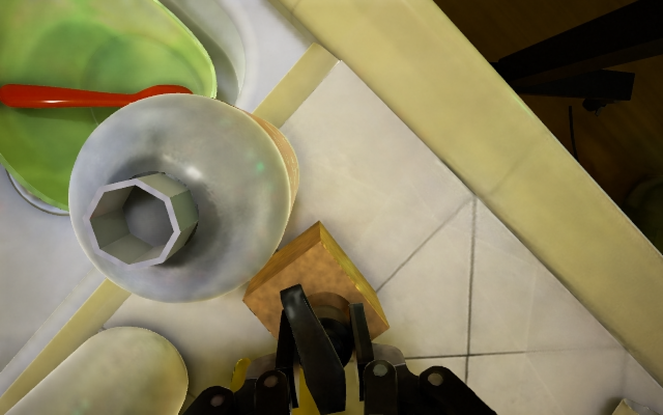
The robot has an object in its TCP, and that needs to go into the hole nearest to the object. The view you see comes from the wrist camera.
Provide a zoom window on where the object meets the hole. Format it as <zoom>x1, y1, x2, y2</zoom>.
<zoom>230, 205, 440, 415</zoom>
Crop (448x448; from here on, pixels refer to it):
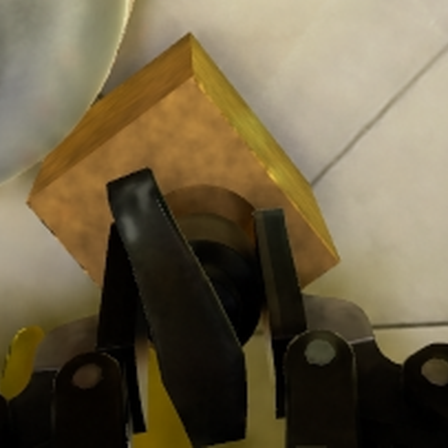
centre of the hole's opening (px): (200, 249)
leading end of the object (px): (200, 269)
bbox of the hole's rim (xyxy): [132, 184, 268, 312]
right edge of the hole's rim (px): (268, 244)
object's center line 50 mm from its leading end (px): (203, 367)
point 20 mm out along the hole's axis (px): (203, 293)
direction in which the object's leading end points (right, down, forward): [-0.03, -0.01, 1.00]
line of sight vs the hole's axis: 27 degrees
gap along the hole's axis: 5.9 mm
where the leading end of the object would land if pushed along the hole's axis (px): (200, 257)
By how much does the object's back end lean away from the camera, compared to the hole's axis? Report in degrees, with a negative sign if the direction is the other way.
-9
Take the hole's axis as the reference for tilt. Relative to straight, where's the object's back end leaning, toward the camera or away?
It's leaning toward the camera.
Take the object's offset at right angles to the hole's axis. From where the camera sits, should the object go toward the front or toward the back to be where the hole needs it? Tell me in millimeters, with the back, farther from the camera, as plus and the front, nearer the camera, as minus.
-2.0 mm
